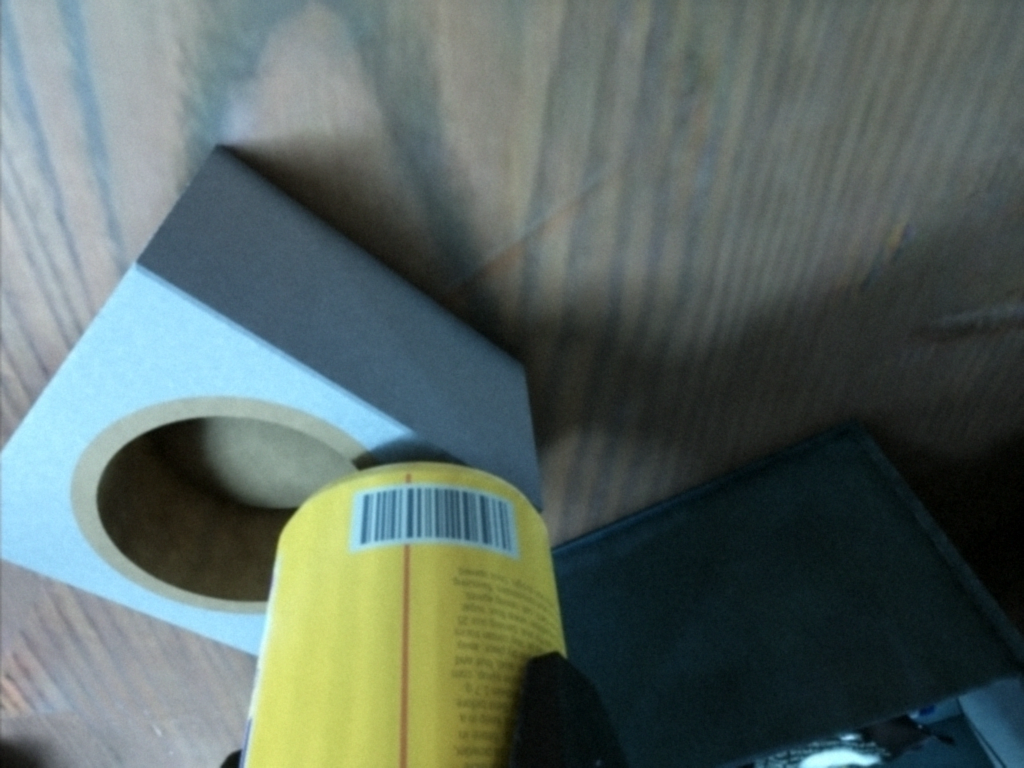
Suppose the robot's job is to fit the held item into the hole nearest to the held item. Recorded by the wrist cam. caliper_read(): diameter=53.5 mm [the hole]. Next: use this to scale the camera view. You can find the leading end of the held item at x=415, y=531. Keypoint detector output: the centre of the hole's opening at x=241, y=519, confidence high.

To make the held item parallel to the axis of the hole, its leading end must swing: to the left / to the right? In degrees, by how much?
right, 3 degrees
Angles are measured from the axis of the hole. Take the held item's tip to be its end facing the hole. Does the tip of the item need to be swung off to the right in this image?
Yes.
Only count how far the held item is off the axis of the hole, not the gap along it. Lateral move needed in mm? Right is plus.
-33 mm
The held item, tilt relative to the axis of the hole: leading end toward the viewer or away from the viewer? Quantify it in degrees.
toward, 8 degrees
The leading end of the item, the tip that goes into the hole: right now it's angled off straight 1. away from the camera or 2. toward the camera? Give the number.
2
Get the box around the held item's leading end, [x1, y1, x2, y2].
[292, 455, 535, 591]
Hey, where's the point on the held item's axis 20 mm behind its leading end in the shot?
x=415, y=627
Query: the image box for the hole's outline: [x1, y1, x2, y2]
[96, 416, 378, 601]
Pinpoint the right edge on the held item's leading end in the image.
x=532, y=539
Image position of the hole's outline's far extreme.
x=236, y=602
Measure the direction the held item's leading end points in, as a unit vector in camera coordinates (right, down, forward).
[-0.08, -0.72, 0.69]
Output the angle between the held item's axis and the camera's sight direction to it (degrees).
57 degrees
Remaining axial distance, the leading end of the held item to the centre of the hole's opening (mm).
3 mm
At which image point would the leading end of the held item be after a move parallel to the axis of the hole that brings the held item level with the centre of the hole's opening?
x=416, y=519
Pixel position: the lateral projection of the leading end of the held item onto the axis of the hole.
x=238, y=531
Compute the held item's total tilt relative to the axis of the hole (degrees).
8 degrees
